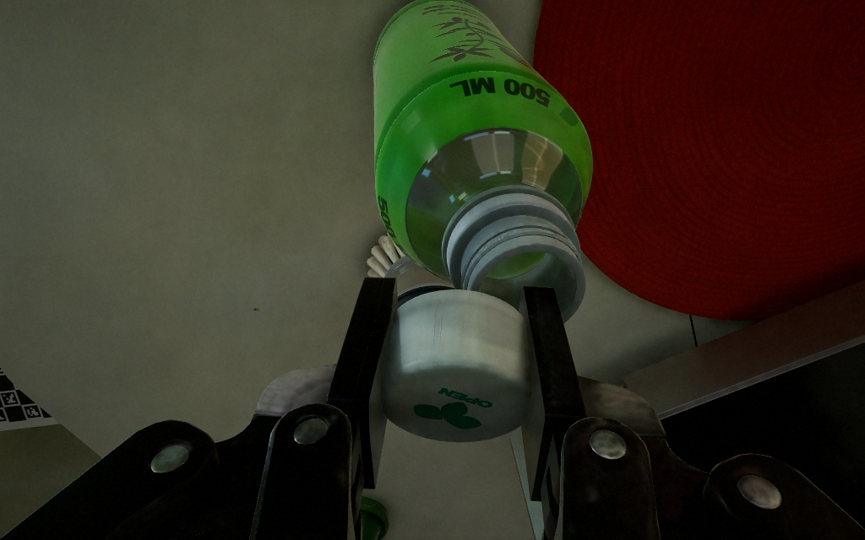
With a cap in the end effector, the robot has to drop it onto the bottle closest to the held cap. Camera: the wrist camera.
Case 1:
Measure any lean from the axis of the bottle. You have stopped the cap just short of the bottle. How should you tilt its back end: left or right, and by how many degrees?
Right, 11°
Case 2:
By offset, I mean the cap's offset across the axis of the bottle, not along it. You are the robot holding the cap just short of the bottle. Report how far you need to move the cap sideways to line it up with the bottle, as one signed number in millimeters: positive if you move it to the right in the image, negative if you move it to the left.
+16.4 mm
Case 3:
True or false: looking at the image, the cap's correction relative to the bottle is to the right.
True
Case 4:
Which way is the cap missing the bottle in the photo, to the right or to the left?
It's missing it to the left.
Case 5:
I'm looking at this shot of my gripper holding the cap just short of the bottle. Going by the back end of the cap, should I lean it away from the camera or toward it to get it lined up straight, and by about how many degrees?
Toward the camera, 11°
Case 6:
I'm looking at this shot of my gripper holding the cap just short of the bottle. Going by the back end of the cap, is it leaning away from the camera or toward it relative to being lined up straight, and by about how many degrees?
Away from the camera, 11°
